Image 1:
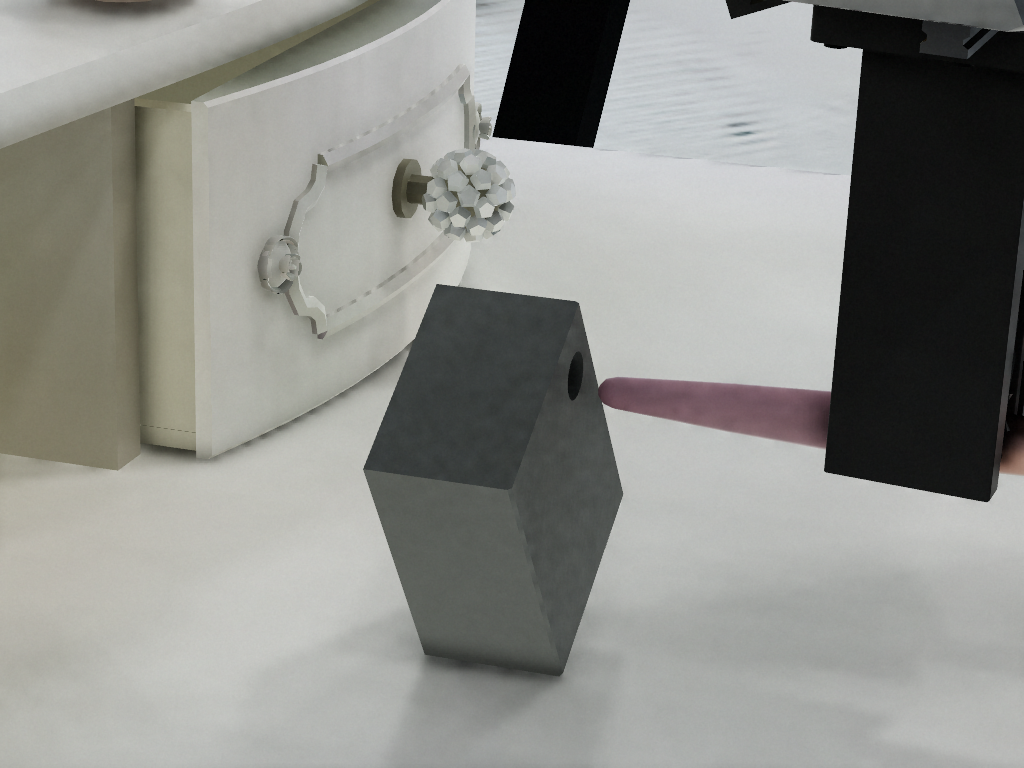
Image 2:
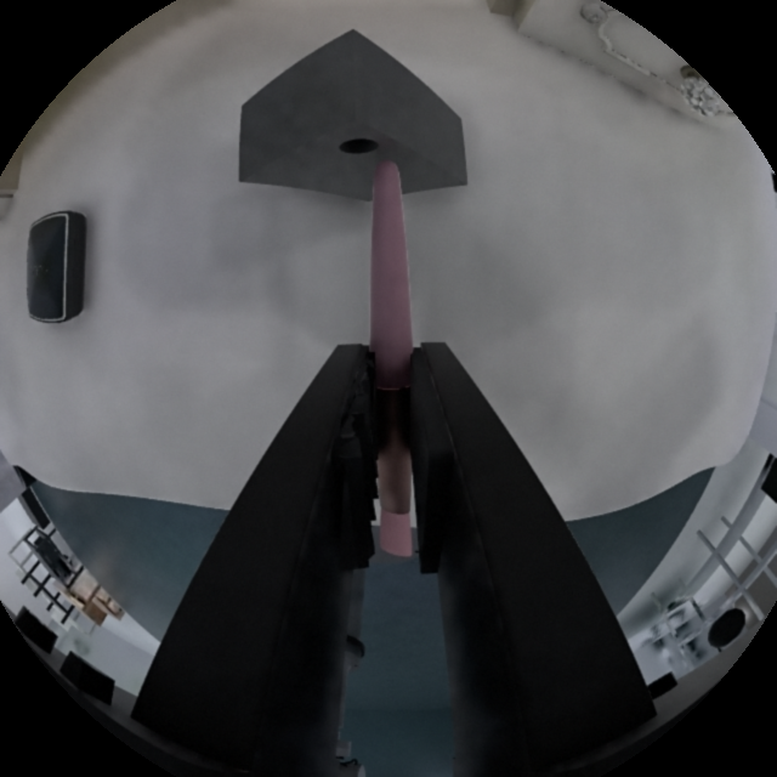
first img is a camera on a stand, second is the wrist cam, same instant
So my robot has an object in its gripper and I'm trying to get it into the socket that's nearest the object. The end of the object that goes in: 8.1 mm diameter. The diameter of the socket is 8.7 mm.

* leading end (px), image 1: [600, 390]
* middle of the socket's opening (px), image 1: [575, 375]
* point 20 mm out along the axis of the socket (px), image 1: [684, 390]
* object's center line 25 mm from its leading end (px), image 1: [734, 408]
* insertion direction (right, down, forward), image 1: [-0.94, -0.13, 0.31]
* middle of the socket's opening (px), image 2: [358, 146]
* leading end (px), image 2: [386, 161]
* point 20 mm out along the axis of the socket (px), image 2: [362, 228]
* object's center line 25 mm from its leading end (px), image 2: [389, 262]
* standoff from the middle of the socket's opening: 2.9 mm
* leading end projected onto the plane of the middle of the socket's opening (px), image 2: [385, 151]
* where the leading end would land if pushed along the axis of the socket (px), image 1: [585, 388]
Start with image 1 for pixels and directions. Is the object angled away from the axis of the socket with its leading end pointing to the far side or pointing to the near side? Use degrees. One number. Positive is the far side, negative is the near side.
1
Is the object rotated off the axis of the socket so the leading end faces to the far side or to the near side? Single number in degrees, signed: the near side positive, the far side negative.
-1
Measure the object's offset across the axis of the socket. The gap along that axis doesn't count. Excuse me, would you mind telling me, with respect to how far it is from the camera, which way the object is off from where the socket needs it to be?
Too far from the camera
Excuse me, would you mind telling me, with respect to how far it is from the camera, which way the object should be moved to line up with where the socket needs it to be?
Nearer the camera
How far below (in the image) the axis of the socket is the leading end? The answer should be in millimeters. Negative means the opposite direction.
2.0
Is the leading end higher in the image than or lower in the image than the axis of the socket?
lower
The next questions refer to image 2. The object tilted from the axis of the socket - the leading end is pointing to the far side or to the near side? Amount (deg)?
1° to the far side
